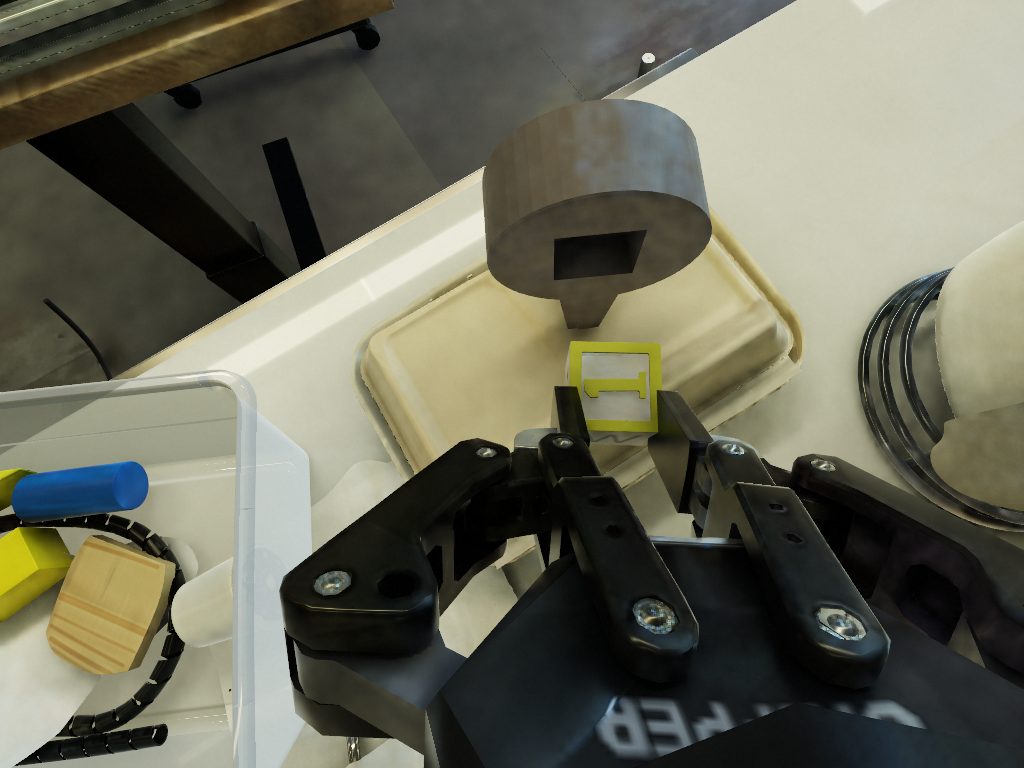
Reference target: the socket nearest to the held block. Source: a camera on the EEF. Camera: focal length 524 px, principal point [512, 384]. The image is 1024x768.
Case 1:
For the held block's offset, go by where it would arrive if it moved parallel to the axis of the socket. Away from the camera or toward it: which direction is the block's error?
Toward the camera.

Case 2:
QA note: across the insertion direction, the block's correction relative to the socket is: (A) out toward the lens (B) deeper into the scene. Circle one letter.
B

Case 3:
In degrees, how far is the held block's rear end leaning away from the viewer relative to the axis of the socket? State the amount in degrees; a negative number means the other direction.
-2

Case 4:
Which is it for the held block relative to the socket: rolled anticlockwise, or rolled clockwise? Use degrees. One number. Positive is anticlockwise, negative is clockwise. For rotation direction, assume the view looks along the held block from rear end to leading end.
-2

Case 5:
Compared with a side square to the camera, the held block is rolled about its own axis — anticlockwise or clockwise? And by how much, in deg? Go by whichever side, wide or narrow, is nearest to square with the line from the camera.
clockwise, 8 degrees

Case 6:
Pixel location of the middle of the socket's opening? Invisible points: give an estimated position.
[596, 257]

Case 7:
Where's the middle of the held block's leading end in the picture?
[608, 356]

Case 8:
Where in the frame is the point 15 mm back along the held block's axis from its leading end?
[609, 398]

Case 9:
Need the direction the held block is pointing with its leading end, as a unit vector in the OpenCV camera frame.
[0.04, -0.97, 0.25]

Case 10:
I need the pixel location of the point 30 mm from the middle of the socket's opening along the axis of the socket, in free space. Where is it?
[605, 333]

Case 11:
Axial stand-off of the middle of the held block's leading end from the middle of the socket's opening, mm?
38.9 mm

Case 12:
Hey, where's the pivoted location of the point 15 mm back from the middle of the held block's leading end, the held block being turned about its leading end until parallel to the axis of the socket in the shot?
[613, 398]

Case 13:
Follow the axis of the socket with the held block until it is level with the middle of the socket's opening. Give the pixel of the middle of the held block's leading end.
[596, 255]
